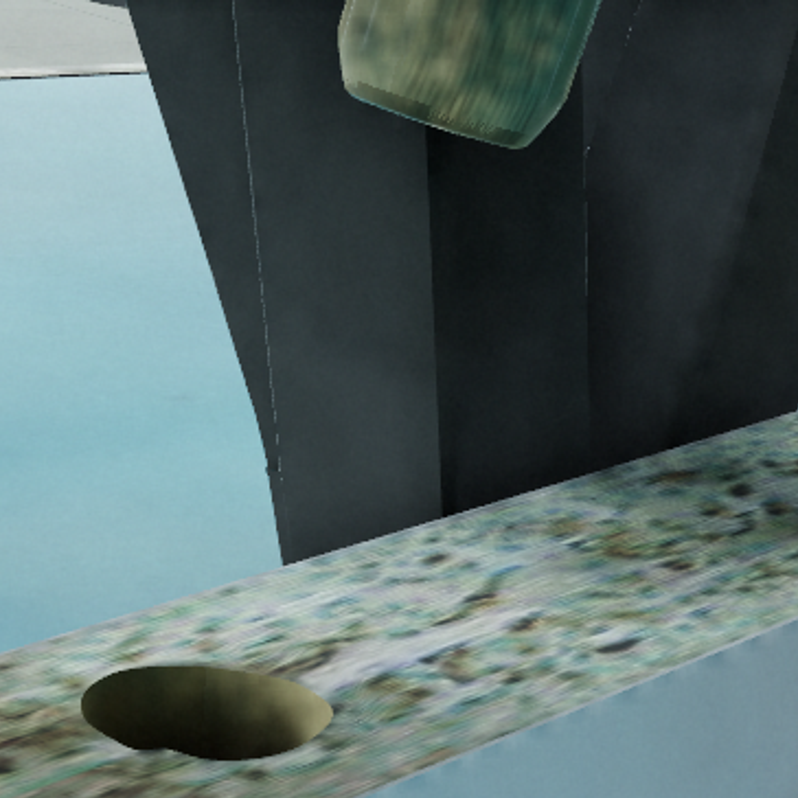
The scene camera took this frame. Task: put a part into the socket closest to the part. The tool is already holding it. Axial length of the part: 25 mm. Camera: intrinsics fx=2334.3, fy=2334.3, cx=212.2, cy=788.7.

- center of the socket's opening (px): [207, 710]
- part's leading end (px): [433, 125]
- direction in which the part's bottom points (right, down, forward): [-0.29, 0.90, 0.33]
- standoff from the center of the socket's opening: 18 mm
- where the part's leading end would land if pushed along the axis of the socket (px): [379, 652]

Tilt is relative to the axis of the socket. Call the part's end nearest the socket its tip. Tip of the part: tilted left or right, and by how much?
Left by 13°

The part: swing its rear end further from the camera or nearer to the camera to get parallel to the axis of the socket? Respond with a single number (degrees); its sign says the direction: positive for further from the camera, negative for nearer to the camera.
-7

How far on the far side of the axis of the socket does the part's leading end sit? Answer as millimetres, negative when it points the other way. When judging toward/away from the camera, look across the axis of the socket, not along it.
6

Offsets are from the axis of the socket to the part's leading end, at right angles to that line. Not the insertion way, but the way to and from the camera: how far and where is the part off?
6 mm too far from the camera
